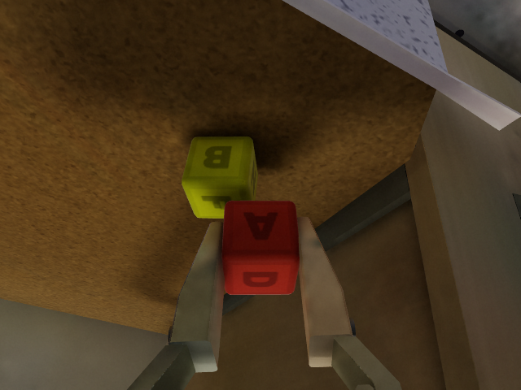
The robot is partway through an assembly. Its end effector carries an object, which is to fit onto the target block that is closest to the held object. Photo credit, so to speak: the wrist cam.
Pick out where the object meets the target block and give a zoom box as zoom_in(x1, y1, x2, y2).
zoom_in(110, 80, 390, 360)
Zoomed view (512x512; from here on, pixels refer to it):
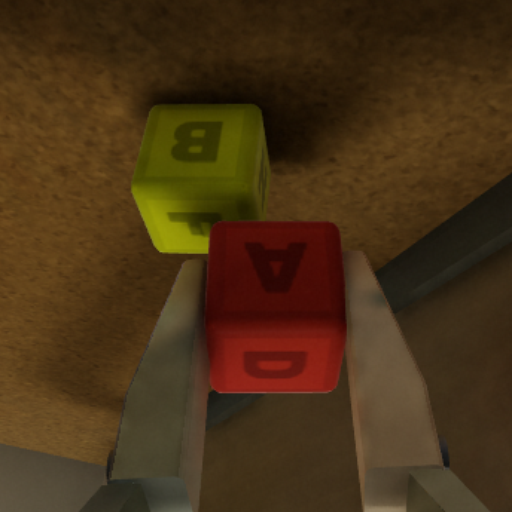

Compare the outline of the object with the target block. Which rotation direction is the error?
Clockwise

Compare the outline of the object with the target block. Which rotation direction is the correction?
Counterclockwise

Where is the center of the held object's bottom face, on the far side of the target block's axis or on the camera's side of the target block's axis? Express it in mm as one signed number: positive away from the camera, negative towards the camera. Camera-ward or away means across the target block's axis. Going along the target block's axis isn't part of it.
-3.3

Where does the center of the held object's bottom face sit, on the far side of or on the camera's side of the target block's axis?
camera's side

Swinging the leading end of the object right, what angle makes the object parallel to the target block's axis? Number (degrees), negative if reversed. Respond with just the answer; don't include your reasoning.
4.9

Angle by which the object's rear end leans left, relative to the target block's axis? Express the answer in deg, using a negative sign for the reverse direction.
-4.9

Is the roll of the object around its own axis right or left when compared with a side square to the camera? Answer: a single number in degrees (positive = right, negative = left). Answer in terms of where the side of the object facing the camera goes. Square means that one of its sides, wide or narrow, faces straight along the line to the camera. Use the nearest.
2.3

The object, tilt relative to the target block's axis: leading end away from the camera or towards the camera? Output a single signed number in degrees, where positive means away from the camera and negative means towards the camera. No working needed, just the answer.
6.4

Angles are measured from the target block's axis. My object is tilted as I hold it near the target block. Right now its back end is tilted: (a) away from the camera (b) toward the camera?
b
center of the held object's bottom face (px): (273, 255)
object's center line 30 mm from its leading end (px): (275, 349)
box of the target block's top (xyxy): [130, 191, 259, 257]
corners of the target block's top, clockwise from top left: (130, 191), (246, 192), (259, 257), (156, 255)
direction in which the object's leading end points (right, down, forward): [-0.02, -0.75, 0.66]
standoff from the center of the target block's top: 8.7 mm
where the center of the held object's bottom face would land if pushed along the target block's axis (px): (275, 230)
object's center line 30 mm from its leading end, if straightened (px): (263, 354)
